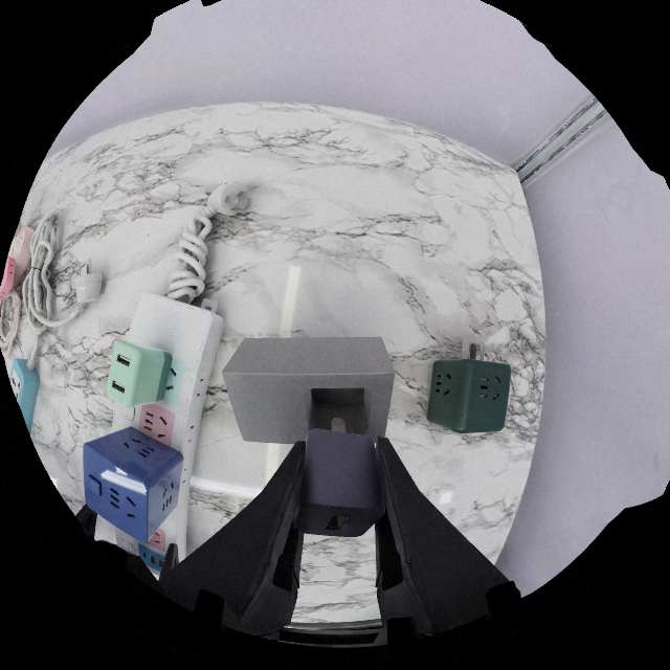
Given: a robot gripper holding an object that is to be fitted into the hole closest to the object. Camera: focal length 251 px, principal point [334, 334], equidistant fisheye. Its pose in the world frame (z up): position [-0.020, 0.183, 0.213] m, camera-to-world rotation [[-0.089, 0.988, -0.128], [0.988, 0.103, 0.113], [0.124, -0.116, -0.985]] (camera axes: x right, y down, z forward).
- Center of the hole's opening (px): [338, 414]
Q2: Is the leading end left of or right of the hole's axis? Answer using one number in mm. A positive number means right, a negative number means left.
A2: -1.8
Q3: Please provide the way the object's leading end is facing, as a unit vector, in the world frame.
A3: [-0.53, 0.05, -0.85]
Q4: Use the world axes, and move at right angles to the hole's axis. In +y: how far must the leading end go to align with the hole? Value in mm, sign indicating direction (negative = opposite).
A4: 1.7
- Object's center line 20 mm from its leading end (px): [335, 461]
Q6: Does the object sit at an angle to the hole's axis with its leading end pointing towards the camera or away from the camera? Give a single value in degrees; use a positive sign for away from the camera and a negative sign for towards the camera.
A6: 0
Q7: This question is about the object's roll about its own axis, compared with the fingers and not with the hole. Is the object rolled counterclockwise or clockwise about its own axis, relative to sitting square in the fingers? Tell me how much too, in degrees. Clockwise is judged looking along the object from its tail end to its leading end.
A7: 14° clockwise
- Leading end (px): [334, 428]
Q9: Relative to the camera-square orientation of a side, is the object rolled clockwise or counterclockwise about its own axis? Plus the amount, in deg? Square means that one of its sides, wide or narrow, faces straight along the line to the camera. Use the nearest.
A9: 14° clockwise
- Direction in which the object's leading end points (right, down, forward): [-0.01, -0.42, 0.91]
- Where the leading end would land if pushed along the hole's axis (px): [334, 415]
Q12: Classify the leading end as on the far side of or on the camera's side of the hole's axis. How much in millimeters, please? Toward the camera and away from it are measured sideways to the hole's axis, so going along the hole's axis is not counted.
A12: 0.6 mm to the far side
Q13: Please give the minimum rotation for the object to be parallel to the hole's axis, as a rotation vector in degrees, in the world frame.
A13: [0, 1, 0]
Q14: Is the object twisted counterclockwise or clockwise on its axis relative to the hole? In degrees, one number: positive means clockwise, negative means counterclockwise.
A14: 15
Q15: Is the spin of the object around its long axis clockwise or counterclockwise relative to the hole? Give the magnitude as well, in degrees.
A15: 15° clockwise
